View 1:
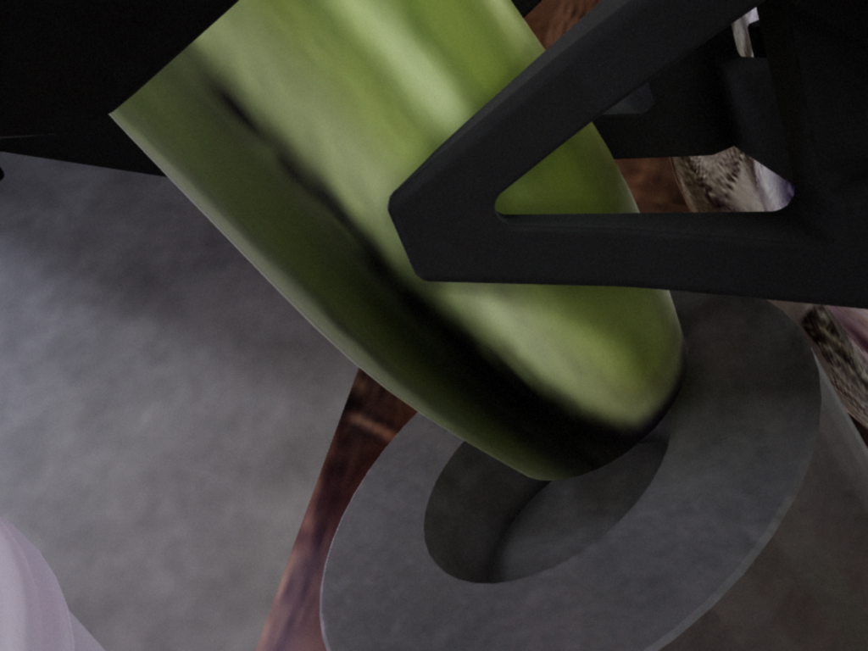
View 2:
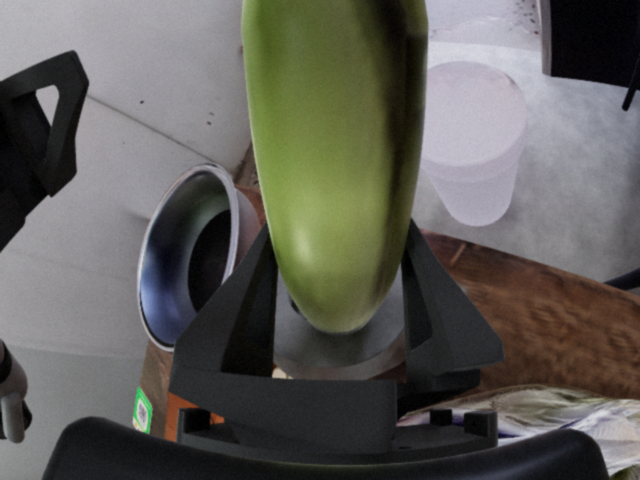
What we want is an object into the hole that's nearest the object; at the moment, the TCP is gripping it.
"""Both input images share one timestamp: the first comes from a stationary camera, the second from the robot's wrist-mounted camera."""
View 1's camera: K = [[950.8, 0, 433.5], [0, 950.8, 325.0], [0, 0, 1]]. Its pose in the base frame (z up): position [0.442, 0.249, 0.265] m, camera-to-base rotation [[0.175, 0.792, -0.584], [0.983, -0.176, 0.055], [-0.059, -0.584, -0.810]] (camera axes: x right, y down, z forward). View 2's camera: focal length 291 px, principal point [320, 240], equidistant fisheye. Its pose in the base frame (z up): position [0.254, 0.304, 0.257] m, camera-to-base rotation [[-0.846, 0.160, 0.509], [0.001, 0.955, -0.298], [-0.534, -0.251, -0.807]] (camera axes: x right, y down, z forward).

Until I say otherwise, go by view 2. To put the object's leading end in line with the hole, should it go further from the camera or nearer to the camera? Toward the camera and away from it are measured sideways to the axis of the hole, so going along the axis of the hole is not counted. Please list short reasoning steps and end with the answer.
View 2: leading end at [338, 305], hole at [329, 286]
View 1: leading end at [595, 399], hole at [540, 465]
Let g be the gap along the axis, d the offset away from view 2's camera, and s the offset to the right in view 2
s ≈ 5.6 mm
In view 2 it looks -12.4 mm out along the axis: 0.57 g + 0.82 d - 0.02 s = -12.4
In view 1 it looks 3.9 mm out along the axis: 0.83 g + 0.08 d + 0.55 s = 3.9
Solving: g = 2.6 mm, d = -16.8 mm
Answer: further
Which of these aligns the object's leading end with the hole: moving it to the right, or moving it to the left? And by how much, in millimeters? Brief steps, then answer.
Leading end at [338, 305], hole at [329, 286]
Gap along the axis ≈ 2.7 mm
Pushed straight in, it lands at [338, 307]
Its miss has a component of 8.5 px to the right
Scale that way ≈ 1.52 px/mm
Offset = 8.5 / 1.52 = 5.6 mm
Answer: 5.6 mm left
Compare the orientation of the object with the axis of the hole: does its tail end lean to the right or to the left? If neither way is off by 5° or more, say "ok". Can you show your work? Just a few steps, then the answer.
Leading end at [338, 305]
50 mm back along its center line: [338, 250]
If it were straight, that would be at [339, 254]
The difference has a component of 0.3 px to the left
At about 1.98 px/mm, that's 0.3 / 1.98 = 0.2 mm
Its tail end leans asin(0.2 / 50) = 0° that way
Answer: ok
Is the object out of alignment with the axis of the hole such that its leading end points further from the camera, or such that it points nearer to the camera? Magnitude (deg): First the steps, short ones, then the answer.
Leading end at [338, 305]
50 mm back along its center line: [338, 250]
If it were straight, that would be at [339, 254]
The difference has a component of 4.5 px further from the camera
At about 1.49 px/mm, that's 4.5 / 1.49 = 3.0 mm
Its tail end leans asin(3.0 / 50) = 3° that way, so its leading end points nearer to the camera
Answer: 3° nearer
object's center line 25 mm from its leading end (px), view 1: [527, 316]
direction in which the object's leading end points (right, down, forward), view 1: [0.61, 0.69, 0.39]
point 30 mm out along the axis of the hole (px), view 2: [328, 258]
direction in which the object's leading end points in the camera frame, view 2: [0.05, 0.73, 0.68]
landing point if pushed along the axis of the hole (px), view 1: [601, 408]
